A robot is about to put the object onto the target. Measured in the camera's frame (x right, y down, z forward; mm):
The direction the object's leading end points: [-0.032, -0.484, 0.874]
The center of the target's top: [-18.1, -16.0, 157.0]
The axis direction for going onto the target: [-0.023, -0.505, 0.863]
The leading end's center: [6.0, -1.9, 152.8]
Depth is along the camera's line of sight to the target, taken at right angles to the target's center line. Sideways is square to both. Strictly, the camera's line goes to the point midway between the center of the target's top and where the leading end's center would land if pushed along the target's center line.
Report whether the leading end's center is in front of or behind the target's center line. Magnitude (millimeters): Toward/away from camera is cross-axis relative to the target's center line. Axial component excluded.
behind, 9.0 mm

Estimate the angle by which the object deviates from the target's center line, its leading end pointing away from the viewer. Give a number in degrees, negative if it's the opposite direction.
1

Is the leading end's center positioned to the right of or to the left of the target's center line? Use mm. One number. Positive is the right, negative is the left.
24.2
